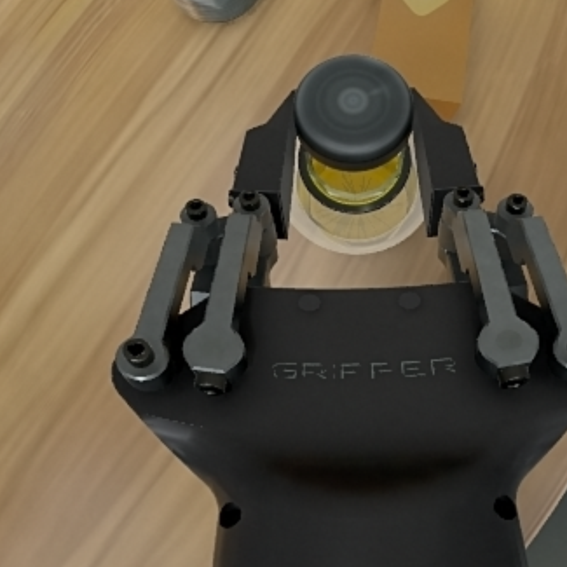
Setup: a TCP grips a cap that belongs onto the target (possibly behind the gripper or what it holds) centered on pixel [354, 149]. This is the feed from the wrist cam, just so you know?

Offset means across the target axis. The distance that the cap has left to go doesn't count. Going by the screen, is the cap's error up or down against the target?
The error is up on the screen.

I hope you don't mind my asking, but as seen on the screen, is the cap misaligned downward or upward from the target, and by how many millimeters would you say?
Upward, 10 mm

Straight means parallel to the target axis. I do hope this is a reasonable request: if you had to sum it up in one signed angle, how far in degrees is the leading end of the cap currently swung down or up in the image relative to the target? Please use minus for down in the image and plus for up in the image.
-11°

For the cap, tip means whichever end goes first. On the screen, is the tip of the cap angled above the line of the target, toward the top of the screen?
No

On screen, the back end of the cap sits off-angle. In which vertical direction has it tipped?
Up
